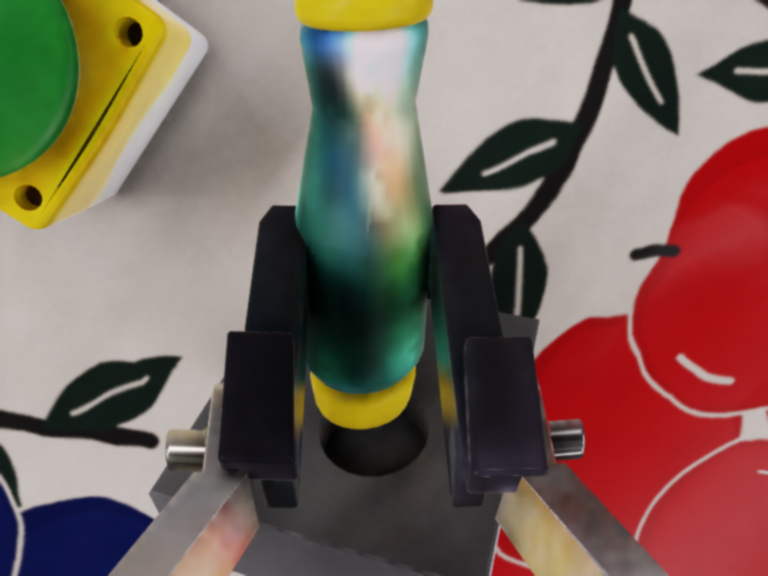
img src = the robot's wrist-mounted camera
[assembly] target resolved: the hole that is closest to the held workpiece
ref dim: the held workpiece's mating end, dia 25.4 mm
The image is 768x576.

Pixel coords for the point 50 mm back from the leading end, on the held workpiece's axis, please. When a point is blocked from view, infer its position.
(351, 214)
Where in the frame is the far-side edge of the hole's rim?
(370, 383)
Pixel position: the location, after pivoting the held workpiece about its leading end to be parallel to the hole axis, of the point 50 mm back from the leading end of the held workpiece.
(348, 235)
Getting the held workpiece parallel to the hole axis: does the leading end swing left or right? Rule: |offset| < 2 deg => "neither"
neither
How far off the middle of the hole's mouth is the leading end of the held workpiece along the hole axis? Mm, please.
8.9 mm
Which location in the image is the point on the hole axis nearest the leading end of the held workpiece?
(372, 404)
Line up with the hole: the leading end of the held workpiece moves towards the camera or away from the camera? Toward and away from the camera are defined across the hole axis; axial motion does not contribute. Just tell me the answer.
towards
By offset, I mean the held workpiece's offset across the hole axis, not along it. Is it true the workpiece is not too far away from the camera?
No
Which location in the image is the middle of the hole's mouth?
(374, 427)
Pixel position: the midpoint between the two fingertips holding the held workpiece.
(362, 240)
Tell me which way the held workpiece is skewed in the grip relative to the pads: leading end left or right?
right
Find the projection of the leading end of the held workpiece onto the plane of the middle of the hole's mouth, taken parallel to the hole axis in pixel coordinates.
(365, 421)
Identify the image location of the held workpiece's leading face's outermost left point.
(316, 403)
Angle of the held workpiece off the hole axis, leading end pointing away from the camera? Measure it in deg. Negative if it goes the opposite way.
-9.0
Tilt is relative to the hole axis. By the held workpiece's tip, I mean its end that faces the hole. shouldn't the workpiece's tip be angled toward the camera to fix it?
no
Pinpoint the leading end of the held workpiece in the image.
(363, 399)
